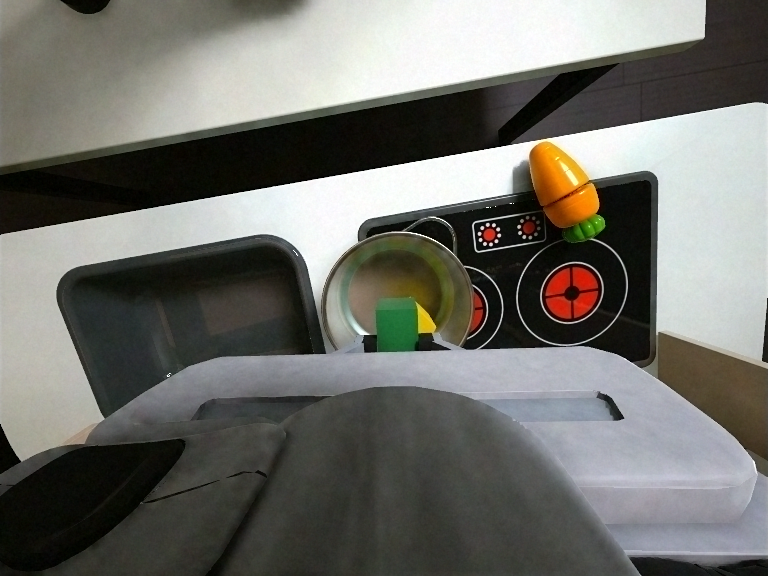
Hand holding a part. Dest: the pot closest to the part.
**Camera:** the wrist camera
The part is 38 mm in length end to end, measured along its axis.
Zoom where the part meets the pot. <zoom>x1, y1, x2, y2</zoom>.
<zoom>270, 140, 580, 450</zoom>
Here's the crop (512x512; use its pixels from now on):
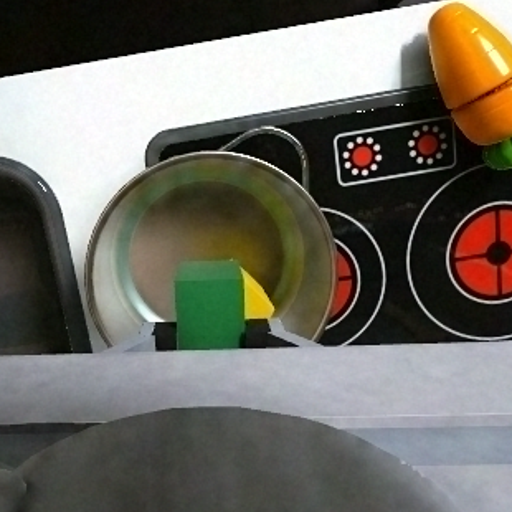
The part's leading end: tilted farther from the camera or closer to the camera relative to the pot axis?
Farther
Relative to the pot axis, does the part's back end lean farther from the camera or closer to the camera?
Closer
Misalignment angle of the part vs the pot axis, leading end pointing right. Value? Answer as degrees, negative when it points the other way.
3
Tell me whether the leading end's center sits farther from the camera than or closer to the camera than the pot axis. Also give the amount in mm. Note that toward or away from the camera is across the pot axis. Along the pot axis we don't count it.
Farther, 7.0 mm
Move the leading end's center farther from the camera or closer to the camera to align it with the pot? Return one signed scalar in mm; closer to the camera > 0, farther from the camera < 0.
7.0
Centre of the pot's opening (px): [212, 281]
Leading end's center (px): [210, 300]
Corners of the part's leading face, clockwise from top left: [180, 261], [237, 259], [240, 337], [184, 339]
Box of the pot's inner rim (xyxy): [91, 158, 332, 392]
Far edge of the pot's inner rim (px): [234, 390]
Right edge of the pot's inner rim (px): [331, 257]
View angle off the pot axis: 15 degrees
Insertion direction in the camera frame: [-0.01, -0.18, 0.98]
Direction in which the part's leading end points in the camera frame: [0.05, -0.16, 0.99]
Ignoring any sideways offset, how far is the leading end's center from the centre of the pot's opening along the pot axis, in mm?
Can't tell exactly from this far: about 0 to 21 mm. A closer look would settle it.
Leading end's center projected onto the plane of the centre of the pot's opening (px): [210, 296]
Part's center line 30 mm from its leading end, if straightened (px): [214, 323]
